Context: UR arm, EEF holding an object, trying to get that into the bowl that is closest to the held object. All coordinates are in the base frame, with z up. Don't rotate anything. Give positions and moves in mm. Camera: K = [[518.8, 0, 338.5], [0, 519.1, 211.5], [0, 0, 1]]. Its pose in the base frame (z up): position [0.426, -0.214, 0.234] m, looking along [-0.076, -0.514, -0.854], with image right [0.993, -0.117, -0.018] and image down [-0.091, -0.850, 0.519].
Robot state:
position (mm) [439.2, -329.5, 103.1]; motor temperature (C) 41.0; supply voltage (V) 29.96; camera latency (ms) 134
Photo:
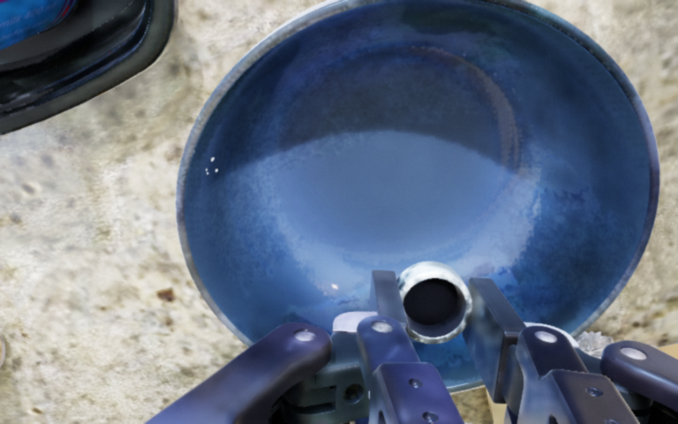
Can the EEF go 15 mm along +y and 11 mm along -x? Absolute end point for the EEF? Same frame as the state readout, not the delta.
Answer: [428.2, -314.5, 103.1]
